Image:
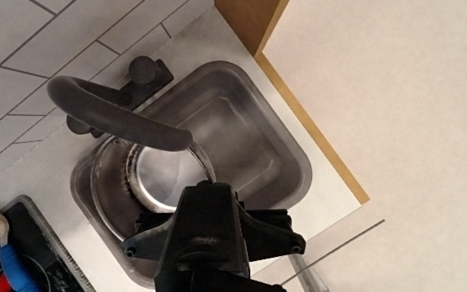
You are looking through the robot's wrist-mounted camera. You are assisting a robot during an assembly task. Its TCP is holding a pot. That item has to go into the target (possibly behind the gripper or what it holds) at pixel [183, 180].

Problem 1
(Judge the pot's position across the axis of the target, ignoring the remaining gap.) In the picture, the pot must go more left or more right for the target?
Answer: More right

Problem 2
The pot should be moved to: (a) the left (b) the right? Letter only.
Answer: b

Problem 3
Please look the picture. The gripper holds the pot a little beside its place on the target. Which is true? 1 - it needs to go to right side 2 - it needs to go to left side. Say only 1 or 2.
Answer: 1

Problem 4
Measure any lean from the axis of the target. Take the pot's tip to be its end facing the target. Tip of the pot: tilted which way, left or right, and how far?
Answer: 9° to the right

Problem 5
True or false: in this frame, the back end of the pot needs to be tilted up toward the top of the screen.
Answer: True

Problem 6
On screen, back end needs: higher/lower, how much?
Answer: Higher, 10°

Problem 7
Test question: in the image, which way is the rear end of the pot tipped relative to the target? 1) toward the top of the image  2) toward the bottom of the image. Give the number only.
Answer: 2

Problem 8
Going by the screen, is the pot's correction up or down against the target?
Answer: The correction is down on the screen.

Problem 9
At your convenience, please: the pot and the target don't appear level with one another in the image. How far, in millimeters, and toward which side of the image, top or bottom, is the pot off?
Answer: Toward the top, 10 mm

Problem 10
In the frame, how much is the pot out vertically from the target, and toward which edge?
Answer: 10 mm, toward the top edge
